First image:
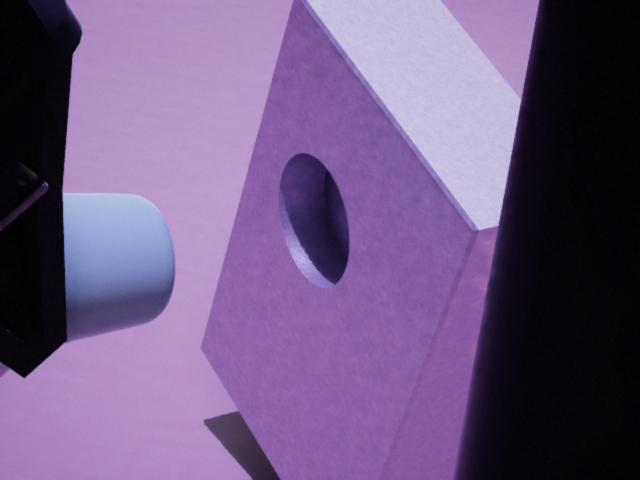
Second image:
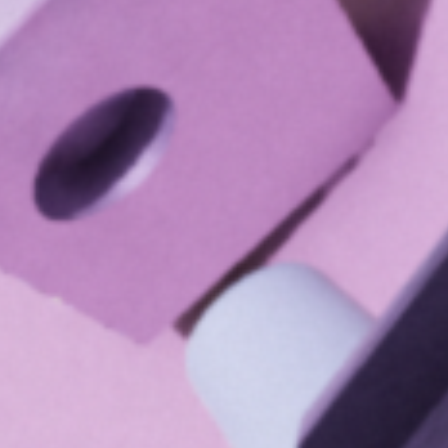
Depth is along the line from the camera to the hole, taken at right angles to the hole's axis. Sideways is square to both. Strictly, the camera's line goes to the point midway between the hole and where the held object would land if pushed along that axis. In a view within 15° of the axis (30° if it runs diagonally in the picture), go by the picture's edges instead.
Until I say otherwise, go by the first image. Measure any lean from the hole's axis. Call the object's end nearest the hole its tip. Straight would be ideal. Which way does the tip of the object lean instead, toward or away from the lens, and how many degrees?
Away from the lens, 8°

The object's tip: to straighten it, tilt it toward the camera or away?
Toward, by 8°.

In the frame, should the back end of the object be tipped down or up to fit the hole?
down

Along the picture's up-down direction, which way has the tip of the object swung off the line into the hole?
Downward
